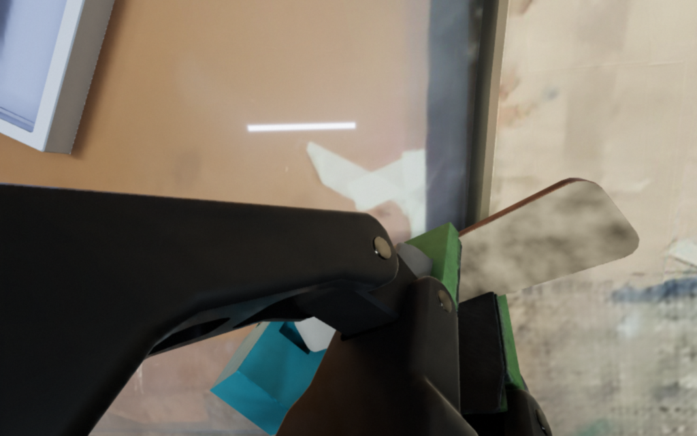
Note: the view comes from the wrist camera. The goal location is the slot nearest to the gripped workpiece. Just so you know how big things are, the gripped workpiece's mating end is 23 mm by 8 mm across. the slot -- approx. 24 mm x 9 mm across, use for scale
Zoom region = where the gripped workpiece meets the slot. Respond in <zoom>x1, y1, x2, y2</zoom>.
<zoom>250, 290, 350, 390</zoom>
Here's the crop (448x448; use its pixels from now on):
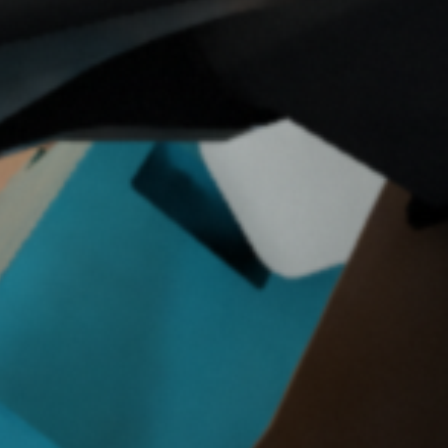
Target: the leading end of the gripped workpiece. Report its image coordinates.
x=248, y=190
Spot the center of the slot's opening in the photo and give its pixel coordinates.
x=211, y=210
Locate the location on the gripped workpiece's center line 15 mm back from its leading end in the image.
x=315, y=163
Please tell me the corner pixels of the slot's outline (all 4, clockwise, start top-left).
x=162, y=131, x=289, y=234, x=262, y=292, x=128, y=185
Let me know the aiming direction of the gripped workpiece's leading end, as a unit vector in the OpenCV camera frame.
[-0.67, 0.50, 0.55]
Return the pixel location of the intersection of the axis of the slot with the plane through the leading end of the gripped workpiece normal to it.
x=246, y=187
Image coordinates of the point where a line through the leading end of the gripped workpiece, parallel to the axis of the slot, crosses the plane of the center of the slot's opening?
x=213, y=213
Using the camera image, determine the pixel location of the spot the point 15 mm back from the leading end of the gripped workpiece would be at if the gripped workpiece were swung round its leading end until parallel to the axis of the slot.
x=306, y=151
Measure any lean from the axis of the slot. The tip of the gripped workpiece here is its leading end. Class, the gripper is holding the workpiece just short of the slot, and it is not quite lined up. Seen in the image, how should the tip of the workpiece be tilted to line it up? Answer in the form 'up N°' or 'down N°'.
down 6.8°
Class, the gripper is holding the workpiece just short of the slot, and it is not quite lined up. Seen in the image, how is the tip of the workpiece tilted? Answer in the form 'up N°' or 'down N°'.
up 6.8°
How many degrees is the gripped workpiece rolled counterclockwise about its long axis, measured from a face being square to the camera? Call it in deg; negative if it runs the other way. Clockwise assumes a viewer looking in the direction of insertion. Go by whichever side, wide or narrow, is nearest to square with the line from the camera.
17.5
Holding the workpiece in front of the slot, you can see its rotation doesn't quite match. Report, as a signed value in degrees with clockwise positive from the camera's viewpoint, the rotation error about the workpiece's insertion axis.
+18.6 degrees
